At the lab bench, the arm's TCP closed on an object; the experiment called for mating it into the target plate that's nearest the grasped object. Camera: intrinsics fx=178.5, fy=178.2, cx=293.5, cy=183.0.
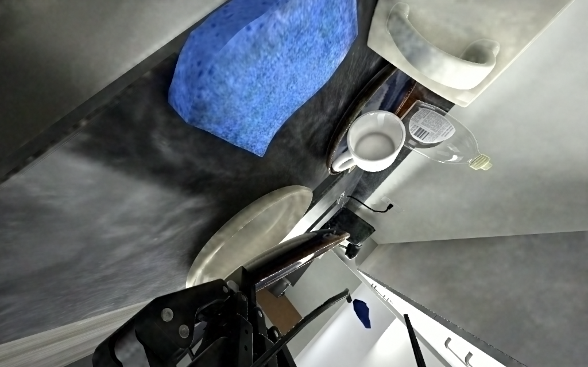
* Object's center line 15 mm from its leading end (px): [280, 266]
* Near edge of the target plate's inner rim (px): [247, 223]
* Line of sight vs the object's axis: 82°
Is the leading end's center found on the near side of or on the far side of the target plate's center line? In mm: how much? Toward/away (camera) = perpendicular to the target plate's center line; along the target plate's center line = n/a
Hard to tell from this view: probably between 10.0 mm to the near side and 18.0 mm to the far side. I'd look again from closer, or from another side.
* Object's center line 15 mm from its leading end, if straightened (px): [282, 264]
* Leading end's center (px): [275, 256]
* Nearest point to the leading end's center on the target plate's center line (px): [275, 257]
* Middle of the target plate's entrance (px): [263, 242]
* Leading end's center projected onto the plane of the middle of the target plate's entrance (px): [263, 241]
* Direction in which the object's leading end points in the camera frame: [-0.45, -0.78, 0.43]
